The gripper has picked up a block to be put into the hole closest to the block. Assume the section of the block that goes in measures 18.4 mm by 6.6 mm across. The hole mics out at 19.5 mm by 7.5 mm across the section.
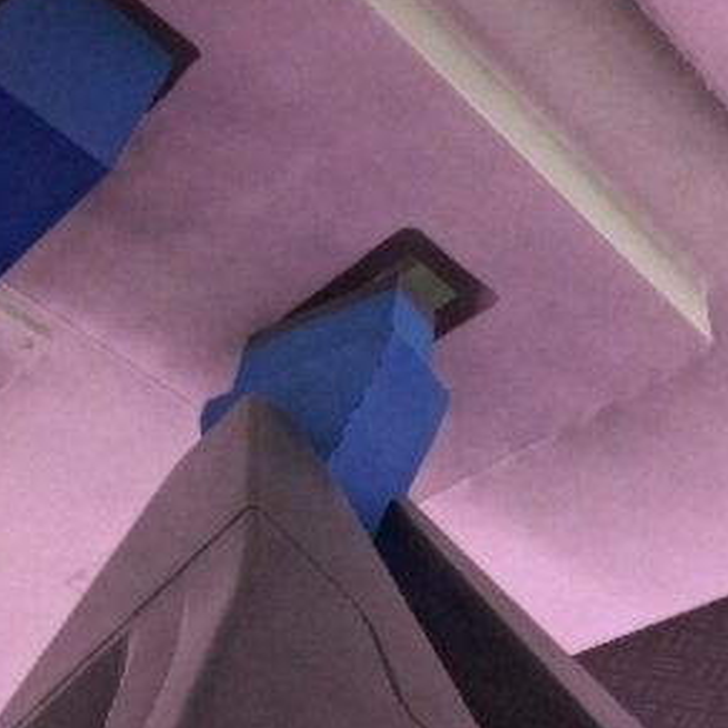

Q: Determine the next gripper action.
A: Turn the block 12° anticlockwise, as seen from its tail end. Shift the block 3 mm to the right. Then slide it straight in.

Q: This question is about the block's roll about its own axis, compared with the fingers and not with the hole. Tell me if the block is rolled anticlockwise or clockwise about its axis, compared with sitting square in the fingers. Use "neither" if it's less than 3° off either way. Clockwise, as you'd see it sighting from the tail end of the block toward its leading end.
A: clockwise

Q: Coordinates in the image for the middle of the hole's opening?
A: (367, 323)

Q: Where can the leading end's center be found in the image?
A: (340, 326)

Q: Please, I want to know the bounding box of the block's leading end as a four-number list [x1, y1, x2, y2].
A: [247, 270, 436, 375]

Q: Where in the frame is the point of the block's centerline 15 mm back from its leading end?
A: (315, 442)

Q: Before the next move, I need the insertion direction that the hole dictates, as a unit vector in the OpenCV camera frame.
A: [0.07, -0.67, 0.74]

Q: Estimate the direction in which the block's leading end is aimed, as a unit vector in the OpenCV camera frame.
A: [0.06, -0.68, 0.73]

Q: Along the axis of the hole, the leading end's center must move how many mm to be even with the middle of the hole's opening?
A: 1 mm

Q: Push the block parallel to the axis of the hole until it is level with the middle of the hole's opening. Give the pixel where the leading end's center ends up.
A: (342, 315)

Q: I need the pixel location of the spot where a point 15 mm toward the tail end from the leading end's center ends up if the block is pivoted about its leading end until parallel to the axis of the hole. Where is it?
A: (315, 442)

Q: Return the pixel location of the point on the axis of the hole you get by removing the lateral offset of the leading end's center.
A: (365, 333)
